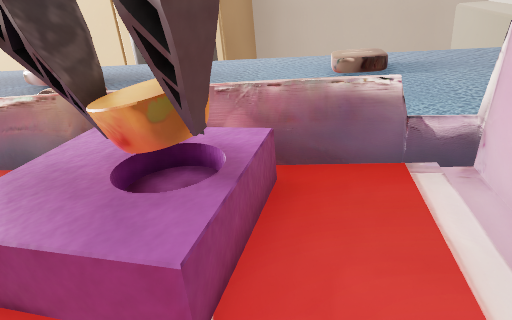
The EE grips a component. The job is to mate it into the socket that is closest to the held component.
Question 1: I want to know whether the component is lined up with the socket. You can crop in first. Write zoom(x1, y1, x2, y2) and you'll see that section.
zoom(40, 50, 250, 260)
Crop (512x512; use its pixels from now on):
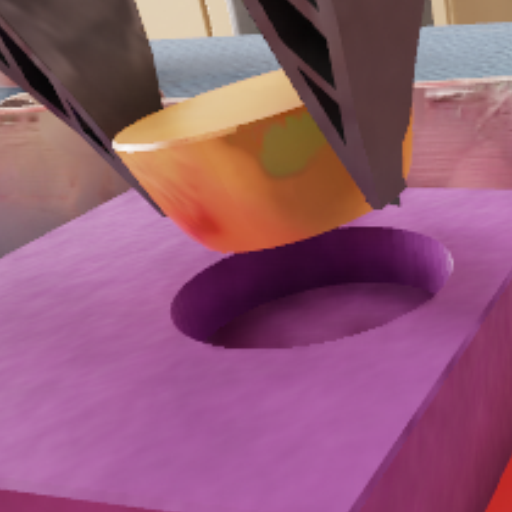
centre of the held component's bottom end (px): (305, 206)
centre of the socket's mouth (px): (315, 279)
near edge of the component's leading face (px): (311, 239)
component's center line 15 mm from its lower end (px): (267, 104)
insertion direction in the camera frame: [0.09, 0.91, 0.42]
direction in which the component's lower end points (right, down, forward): [0.24, 0.89, 0.39]
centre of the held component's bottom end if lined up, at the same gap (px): (302, 217)
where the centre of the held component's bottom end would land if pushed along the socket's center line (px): (317, 267)
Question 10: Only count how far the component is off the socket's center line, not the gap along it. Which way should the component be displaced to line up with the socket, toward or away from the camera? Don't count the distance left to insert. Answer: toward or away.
toward
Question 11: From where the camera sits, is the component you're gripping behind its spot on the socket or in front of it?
Behind
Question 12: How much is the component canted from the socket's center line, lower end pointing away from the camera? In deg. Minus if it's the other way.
-3.5
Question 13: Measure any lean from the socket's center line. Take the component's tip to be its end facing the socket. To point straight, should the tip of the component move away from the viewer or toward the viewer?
away
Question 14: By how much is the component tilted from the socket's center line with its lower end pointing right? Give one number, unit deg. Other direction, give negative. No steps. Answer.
8.0
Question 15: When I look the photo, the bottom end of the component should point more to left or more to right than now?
left
